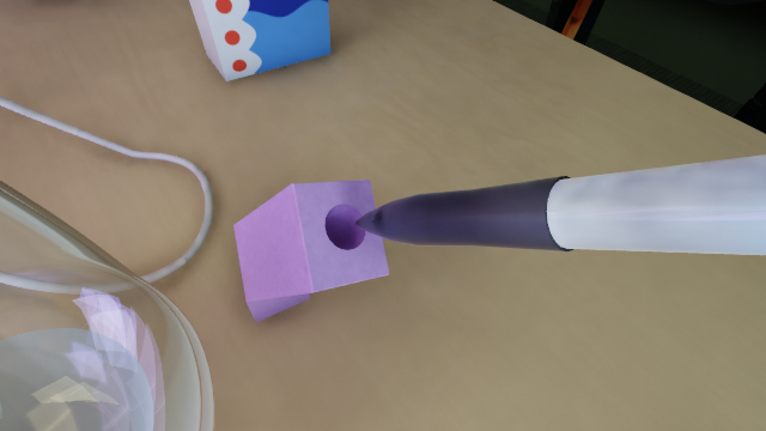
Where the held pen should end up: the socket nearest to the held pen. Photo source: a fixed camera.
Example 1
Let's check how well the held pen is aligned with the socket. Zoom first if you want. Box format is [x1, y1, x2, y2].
[260, 120, 440, 300]
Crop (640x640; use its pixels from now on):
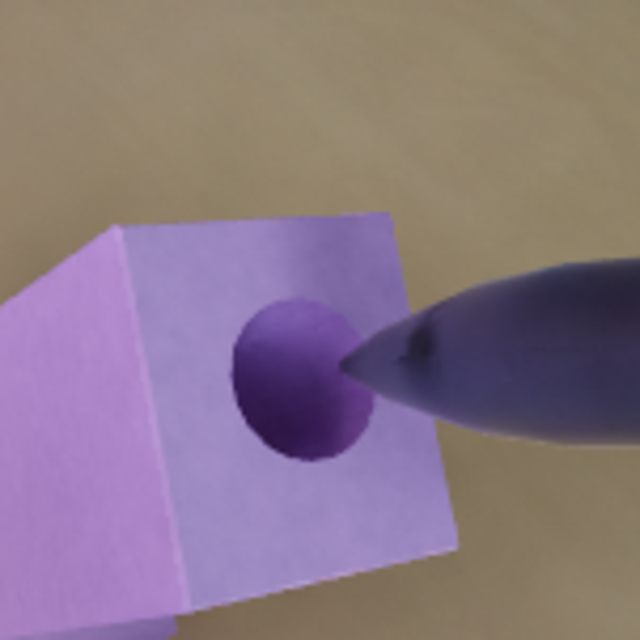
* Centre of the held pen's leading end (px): (348, 365)
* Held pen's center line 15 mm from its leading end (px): (489, 358)
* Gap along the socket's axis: 6.2 mm
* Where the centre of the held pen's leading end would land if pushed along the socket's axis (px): (301, 383)
